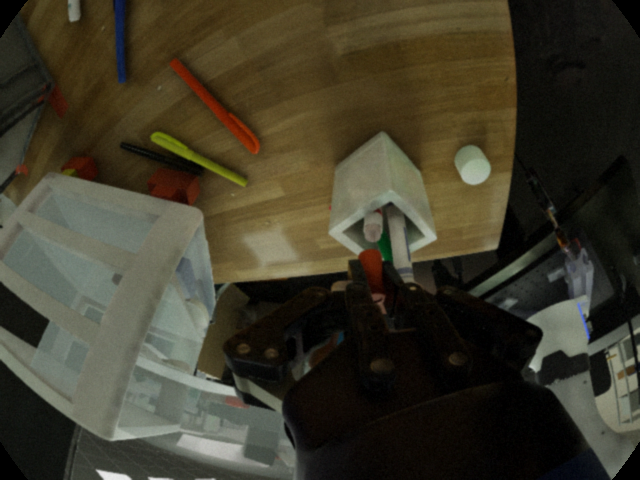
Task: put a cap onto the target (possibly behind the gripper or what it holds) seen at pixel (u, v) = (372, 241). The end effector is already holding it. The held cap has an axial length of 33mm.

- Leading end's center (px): (369, 256)
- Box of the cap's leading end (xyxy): [358, 248, 381, 263]
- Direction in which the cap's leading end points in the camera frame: [0.02, -0.73, 0.68]
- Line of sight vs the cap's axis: 51°
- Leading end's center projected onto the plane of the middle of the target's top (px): (369, 238)
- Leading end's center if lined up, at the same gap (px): (373, 258)
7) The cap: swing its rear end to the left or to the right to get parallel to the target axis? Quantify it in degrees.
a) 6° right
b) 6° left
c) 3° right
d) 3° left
b
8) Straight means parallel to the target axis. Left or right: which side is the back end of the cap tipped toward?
Right
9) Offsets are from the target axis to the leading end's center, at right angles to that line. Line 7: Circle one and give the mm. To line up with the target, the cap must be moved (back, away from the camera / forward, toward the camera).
Back, away from the camera, 2.5 mm
